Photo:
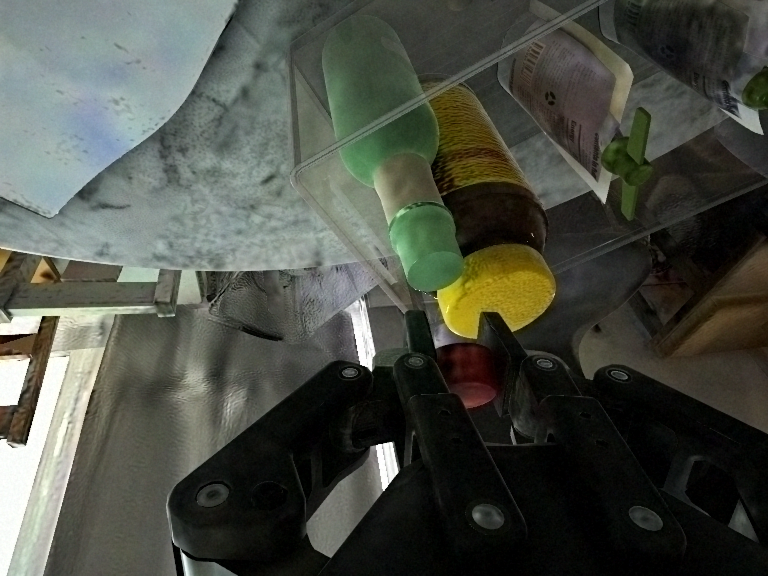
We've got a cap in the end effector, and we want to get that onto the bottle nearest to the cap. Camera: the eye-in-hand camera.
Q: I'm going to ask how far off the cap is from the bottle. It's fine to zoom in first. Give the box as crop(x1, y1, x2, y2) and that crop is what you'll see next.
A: crop(330, 180, 540, 390)
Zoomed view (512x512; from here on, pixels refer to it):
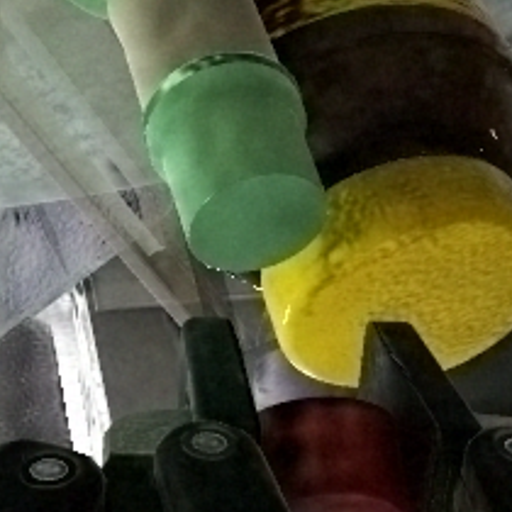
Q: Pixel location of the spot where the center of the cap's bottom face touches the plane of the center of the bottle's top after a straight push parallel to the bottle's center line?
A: [256, 275]
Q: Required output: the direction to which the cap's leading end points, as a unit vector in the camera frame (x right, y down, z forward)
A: [-0.03, -0.80, 0.60]
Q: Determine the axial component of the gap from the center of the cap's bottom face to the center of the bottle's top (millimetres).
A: 29.9
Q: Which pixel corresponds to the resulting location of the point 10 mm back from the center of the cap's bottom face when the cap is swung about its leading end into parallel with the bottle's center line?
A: [331, 501]
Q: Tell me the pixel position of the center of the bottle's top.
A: [258, 225]
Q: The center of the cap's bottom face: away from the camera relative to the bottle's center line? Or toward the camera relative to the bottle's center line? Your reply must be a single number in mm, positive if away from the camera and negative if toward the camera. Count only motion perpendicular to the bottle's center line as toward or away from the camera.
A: +11.5
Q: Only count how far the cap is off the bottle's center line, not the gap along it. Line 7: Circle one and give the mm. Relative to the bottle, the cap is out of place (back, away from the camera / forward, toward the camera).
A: Back, away from the camera, 11.5 mm
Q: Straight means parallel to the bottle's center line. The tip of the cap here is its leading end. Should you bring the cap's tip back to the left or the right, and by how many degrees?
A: The left, 9°
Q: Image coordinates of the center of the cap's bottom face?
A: [310, 437]
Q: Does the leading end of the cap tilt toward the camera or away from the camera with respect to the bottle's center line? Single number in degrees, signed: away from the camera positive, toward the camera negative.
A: -1
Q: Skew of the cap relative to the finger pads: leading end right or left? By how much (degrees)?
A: 1° left
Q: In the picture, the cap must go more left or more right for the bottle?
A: More right
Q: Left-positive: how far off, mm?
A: 2.7 mm
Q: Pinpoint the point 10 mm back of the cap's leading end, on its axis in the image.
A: [319, 504]
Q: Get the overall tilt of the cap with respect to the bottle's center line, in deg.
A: 9
